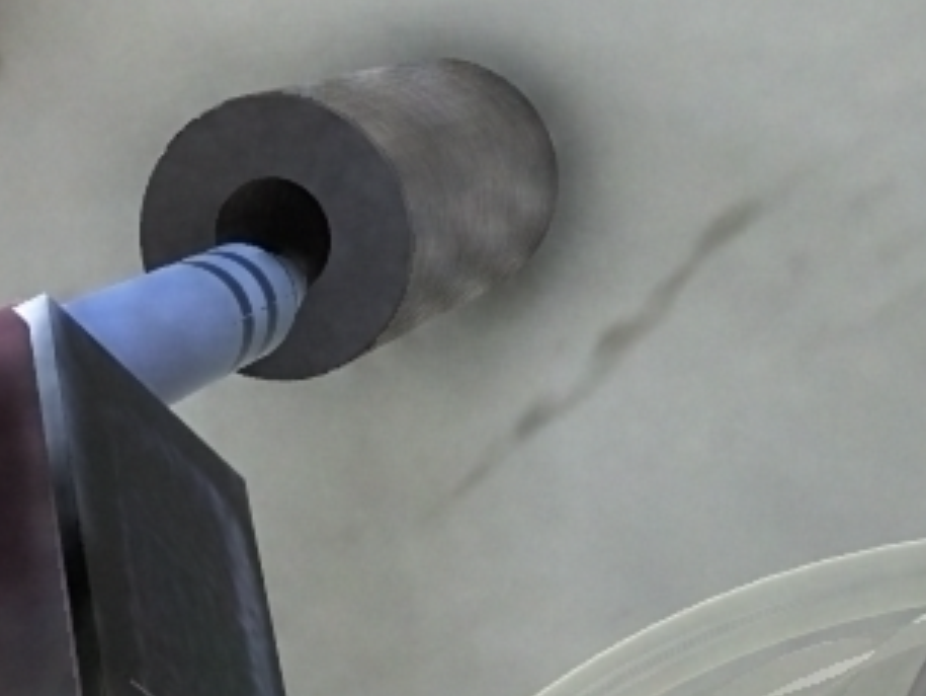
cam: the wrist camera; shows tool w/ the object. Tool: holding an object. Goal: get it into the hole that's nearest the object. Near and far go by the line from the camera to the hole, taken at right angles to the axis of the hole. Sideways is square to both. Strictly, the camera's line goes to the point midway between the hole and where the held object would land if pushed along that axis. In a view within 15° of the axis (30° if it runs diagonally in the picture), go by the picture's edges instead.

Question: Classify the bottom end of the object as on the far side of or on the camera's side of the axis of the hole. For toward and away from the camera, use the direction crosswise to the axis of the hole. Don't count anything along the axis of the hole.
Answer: camera's side

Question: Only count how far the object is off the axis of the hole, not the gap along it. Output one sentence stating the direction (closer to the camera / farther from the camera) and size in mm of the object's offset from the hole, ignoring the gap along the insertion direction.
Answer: The object is 2 mm closer to the camera.

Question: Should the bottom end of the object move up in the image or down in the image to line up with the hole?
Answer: up

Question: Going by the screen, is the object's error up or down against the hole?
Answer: The error is down on the screen.

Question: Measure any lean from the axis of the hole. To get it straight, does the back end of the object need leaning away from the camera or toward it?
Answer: Away from the camera

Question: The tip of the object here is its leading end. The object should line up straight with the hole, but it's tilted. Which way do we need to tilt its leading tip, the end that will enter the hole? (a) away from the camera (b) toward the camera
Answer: b

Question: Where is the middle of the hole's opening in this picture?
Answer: (272, 238)

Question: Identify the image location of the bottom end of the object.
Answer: (284, 282)

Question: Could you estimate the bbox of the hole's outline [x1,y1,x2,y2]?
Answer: [215, 177, 330, 298]

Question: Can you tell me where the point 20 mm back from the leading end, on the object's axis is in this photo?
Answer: (207, 316)

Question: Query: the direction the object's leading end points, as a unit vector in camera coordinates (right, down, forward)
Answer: [0.24, -0.04, 0.97]

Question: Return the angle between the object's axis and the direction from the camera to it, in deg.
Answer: 16

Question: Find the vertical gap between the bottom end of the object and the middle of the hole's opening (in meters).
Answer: 0.007

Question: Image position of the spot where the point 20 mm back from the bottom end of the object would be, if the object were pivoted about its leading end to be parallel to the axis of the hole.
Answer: (186, 322)

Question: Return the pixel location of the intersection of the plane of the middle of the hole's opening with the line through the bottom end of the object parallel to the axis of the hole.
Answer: (315, 269)

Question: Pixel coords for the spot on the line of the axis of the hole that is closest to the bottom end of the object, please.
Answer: (240, 249)
